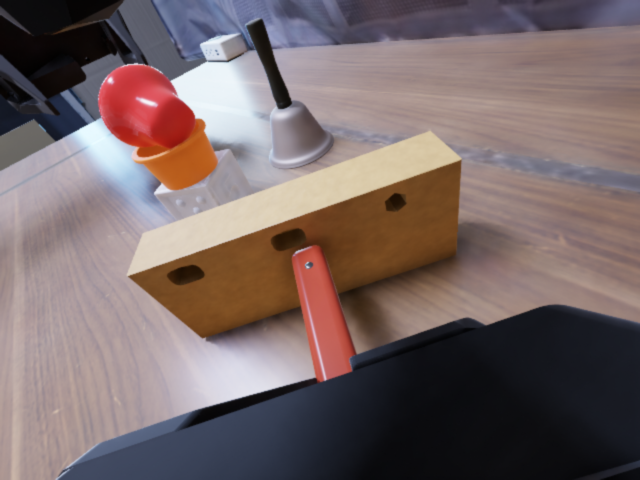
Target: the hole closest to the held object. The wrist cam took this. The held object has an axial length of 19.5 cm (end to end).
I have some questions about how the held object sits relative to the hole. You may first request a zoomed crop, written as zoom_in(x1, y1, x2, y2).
zoom_in(210, 210, 360, 360)
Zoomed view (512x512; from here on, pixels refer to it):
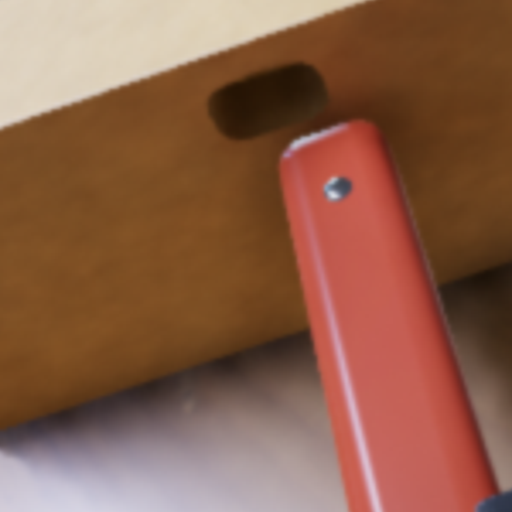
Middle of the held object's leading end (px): [331, 142]
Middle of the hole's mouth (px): [268, 101]
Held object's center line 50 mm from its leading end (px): [409, 440]
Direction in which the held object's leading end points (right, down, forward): [-0.22, -0.68, 0.70]
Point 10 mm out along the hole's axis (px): [275, 148]
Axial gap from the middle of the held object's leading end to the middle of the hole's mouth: 2.6 mm
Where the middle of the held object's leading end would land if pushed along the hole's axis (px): [328, 131]
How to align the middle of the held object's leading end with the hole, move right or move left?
Left
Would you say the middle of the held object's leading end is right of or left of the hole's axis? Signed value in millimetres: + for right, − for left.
8.2
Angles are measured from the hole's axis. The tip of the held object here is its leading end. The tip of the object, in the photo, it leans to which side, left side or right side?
left
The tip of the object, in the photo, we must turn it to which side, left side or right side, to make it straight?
right
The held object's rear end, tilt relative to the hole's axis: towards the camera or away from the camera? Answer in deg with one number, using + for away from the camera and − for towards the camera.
2.1
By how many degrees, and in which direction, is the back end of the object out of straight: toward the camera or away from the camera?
2.1°, away from the camera
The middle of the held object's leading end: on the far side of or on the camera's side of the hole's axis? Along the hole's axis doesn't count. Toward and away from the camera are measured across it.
Far side
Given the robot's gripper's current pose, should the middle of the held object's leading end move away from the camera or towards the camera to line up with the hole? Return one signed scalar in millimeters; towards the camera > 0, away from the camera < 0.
8.4
